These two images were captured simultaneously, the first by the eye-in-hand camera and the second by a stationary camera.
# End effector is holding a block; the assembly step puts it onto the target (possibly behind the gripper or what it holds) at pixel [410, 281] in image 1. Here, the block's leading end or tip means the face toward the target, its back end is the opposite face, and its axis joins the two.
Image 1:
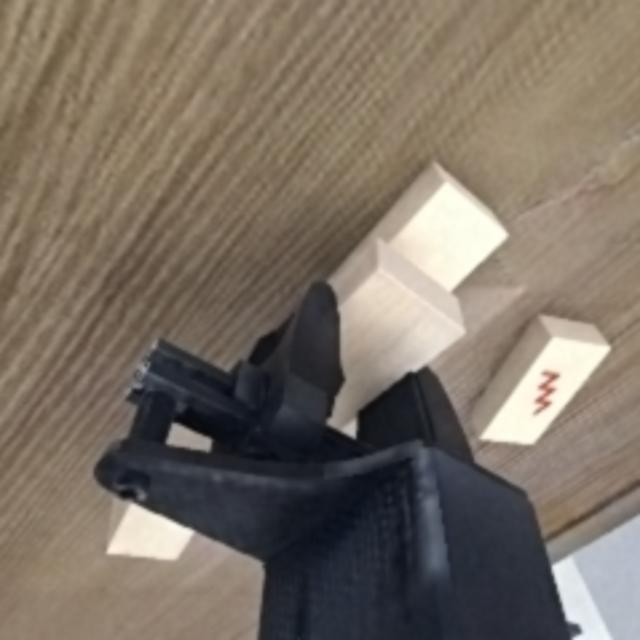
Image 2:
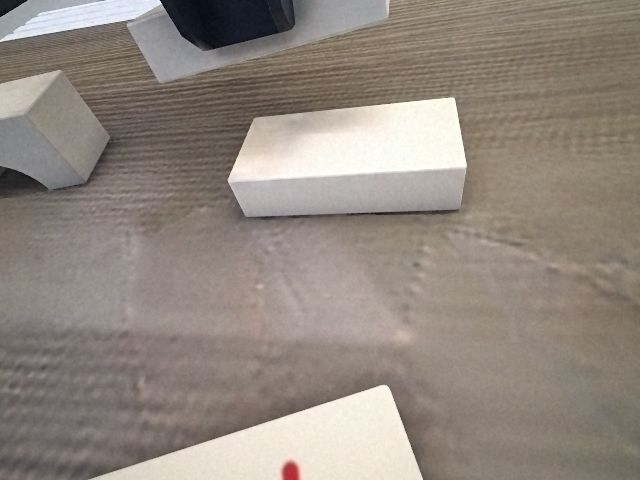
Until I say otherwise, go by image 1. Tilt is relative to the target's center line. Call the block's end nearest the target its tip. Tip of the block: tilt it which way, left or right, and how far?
9° to the left
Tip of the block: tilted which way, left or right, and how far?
9° to the right
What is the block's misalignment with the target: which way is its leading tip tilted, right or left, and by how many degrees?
Right, 9 degrees
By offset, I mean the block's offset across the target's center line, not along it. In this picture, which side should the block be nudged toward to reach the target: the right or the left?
It should be nudged toward the right.
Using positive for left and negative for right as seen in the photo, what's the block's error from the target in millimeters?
+23 mm
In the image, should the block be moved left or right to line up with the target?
Right
